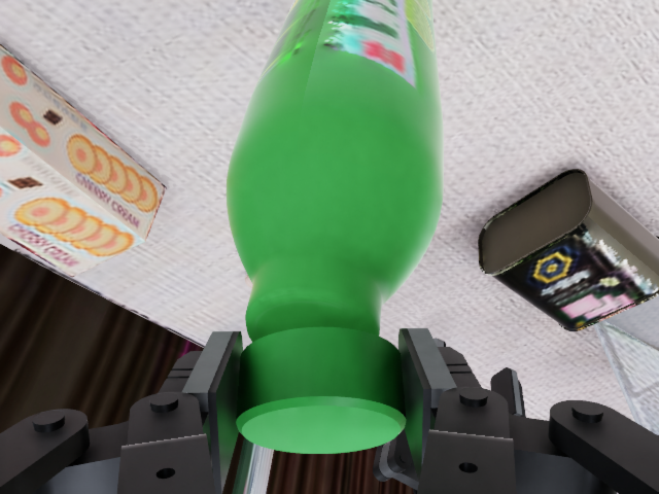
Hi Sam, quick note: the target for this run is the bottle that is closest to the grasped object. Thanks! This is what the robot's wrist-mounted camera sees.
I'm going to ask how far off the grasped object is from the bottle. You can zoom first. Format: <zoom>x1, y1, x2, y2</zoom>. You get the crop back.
<zoom>190, 224, 460, 494</zoom>
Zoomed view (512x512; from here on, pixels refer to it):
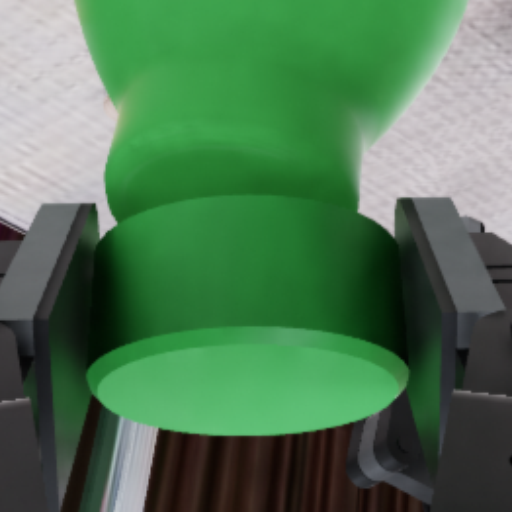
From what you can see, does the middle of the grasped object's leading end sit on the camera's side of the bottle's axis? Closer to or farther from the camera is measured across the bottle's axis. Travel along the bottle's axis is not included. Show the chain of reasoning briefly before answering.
Leading end at (247, 261), bottle at (227, 212)
Gap along the axis ≈ 4.5 mm
Pushed straight on, it lands at (251, 233)
Its miss has a component of 17.1 px away from the camera
Scale that way ≈ 4.16 px/mm
Offset = 17.1 / 4.16 = 4.1 mm
Final answer: No
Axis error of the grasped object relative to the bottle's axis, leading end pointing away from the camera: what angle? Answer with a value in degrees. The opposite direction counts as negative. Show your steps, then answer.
If it were straight, the grasped object would be seen about 59° from end-on
It's seen about 67° from end-on
Its back end leans 67 - 59 = 8° away from the camera, so its leading end points towards the camera
Final answer: -8
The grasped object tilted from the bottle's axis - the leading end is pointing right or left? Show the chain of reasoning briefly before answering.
Leading end at (247, 261)
10 mm back along its center line: (247, 335)
If it were straight, that would be at (236, 330)
The difference has a component of 11.7 px right
At about 7.92 px/mm, that's 11.7 / 7.92 = 1.5 mm
Its back end leans asin(1.5 / 10) = 9° that way, so its leading end points left
Final answer: Left
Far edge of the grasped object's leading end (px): (234, 316)
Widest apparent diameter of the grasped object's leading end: 305 px
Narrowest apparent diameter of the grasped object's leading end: 121 px
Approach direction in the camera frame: [0.12, -0.74, 0.66]
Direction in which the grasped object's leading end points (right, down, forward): [-0.01, -0.84, 0.55]
